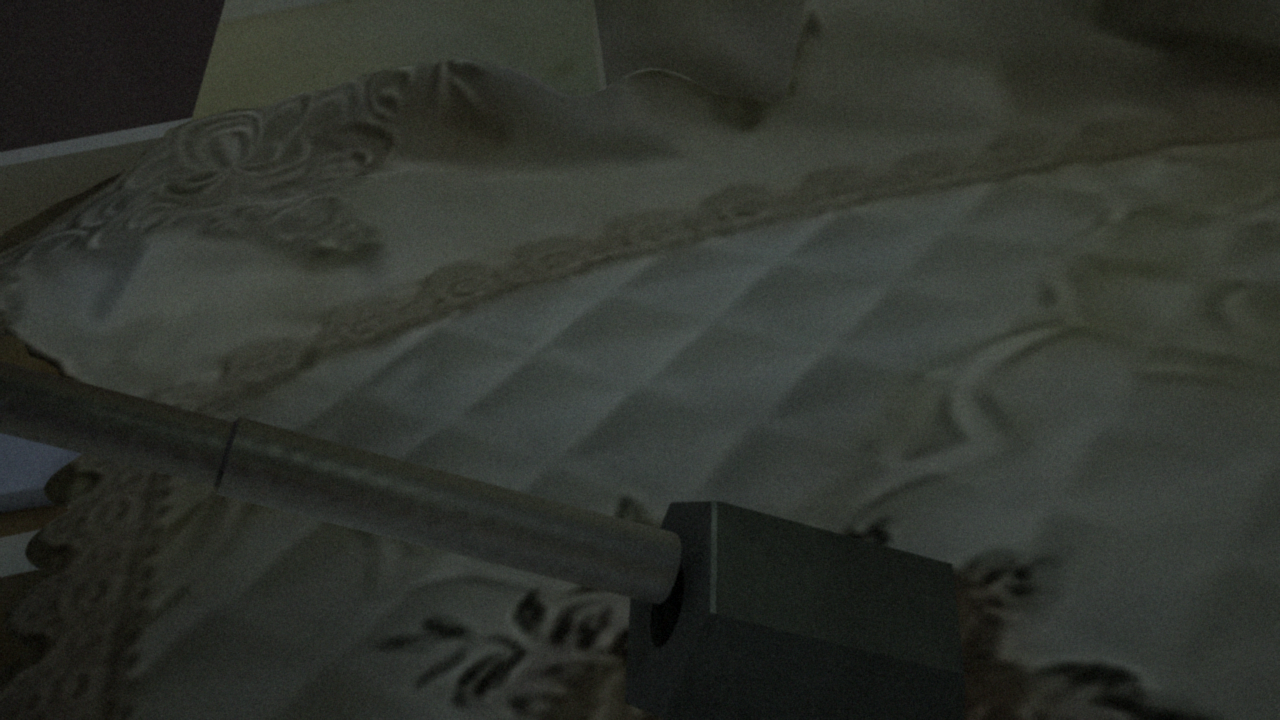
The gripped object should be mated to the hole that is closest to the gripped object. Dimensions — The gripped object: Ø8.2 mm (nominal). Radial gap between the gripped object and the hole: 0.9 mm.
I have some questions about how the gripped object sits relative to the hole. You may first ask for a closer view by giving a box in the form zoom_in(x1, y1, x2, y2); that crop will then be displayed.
zoom_in(410, 250, 880, 720)
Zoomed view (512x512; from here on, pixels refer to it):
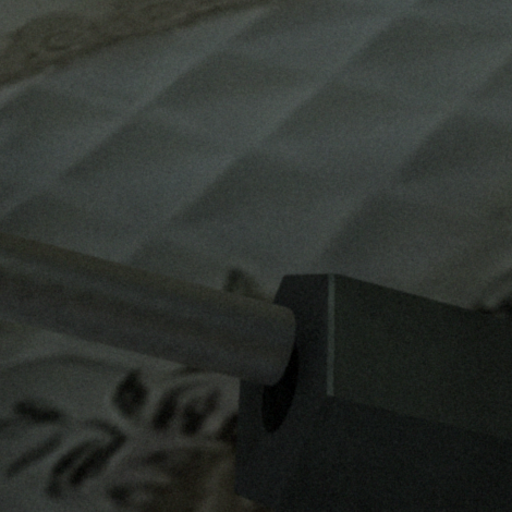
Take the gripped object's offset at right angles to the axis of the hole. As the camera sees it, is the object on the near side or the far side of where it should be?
the near side
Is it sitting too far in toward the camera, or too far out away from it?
Too far in toward the camera
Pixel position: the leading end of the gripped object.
[279, 346]
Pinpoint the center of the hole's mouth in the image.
[279, 385]
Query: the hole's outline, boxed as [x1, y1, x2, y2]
[261, 340, 298, 432]
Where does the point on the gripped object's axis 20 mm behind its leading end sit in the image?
[96, 299]
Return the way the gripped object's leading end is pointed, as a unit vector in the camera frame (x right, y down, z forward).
[0.92, 0.28, 0.28]
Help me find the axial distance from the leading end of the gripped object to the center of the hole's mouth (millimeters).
3 mm
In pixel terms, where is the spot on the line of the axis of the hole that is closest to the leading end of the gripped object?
[257, 380]
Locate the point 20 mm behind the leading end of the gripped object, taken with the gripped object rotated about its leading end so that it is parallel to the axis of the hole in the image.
[96, 300]
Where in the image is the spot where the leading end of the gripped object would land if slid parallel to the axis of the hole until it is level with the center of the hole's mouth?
[302, 352]
